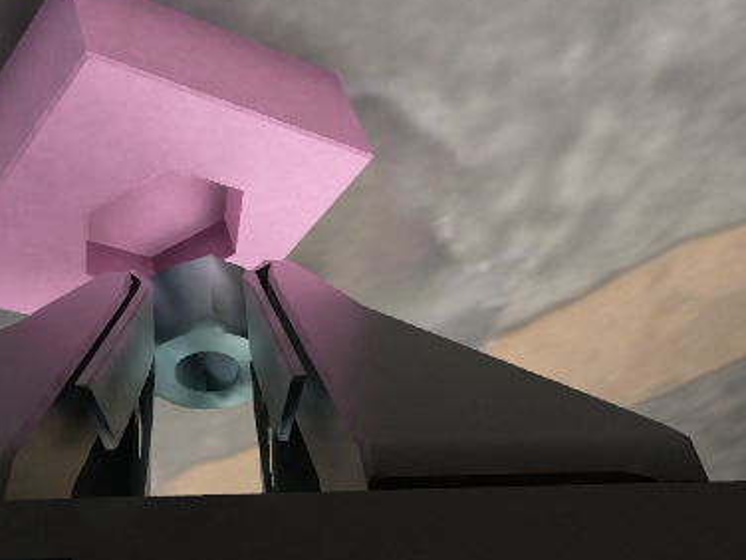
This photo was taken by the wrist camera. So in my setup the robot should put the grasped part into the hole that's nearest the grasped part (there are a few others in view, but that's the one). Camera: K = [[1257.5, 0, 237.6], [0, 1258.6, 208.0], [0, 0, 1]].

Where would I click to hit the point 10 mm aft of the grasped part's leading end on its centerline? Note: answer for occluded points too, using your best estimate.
(207, 365)
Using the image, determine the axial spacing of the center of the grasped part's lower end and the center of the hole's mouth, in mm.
11.8
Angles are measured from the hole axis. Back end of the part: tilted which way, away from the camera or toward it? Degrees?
Toward the camera, 2°
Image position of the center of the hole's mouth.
(163, 233)
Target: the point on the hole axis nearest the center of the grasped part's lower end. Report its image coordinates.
(182, 302)
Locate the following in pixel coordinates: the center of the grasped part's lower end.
(205, 300)
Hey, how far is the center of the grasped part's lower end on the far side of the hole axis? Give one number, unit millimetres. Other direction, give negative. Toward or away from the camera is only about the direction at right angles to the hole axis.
0.8
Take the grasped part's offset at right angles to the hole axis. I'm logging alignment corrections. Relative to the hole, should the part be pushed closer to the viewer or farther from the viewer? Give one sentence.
It should be pushed closer to the viewer.
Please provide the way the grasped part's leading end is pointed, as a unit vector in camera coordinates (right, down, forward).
[-0.04, -0.72, 0.70]
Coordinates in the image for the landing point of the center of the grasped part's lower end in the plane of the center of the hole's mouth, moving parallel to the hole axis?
(186, 231)
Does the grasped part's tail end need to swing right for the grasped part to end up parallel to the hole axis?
yes
